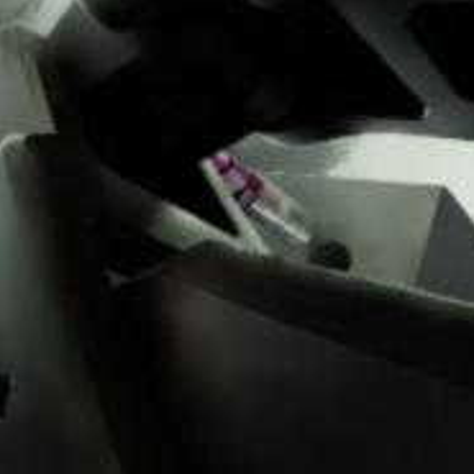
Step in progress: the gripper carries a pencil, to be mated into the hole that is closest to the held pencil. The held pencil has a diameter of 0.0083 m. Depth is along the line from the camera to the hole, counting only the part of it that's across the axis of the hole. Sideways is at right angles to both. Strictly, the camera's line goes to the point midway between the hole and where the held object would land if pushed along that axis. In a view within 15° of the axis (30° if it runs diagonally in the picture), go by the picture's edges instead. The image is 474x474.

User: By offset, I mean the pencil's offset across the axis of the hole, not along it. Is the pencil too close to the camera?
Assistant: No.
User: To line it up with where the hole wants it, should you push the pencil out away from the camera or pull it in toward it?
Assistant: Pull in
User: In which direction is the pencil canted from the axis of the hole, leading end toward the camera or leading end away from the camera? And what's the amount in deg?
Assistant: Toward, 7°
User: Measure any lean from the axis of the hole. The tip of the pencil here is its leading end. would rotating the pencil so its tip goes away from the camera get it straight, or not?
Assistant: yes
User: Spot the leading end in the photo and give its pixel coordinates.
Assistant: [304, 231]
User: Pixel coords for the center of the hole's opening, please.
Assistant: [327, 266]
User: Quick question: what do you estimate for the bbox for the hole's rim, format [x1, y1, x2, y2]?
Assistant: [303, 241, 351, 291]
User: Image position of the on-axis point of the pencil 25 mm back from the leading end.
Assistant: [227, 177]
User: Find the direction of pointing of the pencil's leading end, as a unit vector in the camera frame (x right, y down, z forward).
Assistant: [0.66, 0.49, 0.56]
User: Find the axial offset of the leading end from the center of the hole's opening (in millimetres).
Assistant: 3.3 mm
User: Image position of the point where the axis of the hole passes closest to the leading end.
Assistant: [319, 260]
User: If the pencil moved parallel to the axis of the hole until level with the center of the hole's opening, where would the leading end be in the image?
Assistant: [311, 237]
